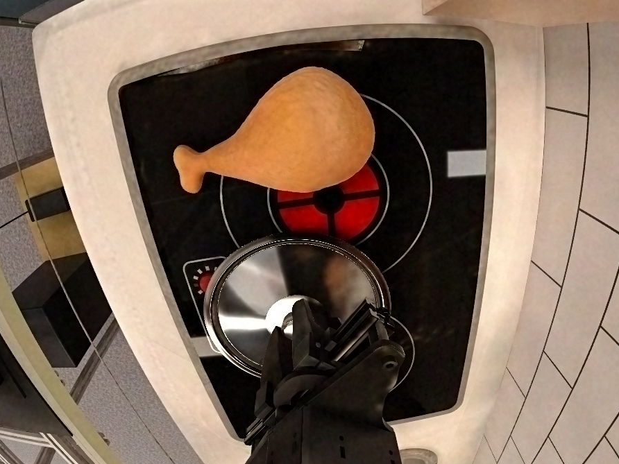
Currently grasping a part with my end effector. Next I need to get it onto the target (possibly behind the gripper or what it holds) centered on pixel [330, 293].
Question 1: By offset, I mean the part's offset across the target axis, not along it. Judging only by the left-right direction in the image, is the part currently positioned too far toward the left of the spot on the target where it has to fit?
Yes
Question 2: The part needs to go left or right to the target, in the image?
Right
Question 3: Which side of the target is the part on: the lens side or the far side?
the far side
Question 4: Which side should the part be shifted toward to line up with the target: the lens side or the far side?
the lens side
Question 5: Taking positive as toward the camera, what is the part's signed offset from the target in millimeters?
-1.4 mm
